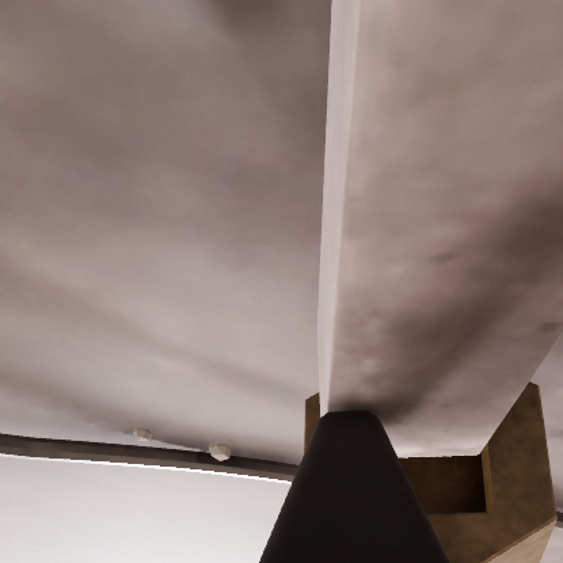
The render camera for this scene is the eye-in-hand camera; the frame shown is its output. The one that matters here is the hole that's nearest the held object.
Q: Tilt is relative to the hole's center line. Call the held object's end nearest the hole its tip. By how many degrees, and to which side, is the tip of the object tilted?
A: 10° to the left
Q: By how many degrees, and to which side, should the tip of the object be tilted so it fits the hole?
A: 10° to the right
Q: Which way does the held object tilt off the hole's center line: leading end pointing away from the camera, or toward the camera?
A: Away
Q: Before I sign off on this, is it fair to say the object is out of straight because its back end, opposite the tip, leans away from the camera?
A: No
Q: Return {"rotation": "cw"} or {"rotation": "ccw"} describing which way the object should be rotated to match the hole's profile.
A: {"rotation": "cw"}
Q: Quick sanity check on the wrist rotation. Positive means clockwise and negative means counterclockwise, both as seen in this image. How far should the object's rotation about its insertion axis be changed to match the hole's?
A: 2°
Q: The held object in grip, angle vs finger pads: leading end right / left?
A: Left
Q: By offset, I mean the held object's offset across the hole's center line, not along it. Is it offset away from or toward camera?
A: Toward
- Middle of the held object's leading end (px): (395, 388)
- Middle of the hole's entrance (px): (422, 453)
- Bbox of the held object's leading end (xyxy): [316, 322, 479, 461]
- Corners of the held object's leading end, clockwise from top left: (316, 324), (463, 322), (479, 457), (321, 461)
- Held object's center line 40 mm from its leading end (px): (478, 107)
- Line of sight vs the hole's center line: 22°
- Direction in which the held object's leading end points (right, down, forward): [-0.04, 0.40, 0.92]
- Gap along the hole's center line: 21.4 mm
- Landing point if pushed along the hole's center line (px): (407, 462)
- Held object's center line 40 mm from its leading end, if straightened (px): (346, 83)
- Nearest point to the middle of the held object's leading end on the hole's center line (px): (414, 378)
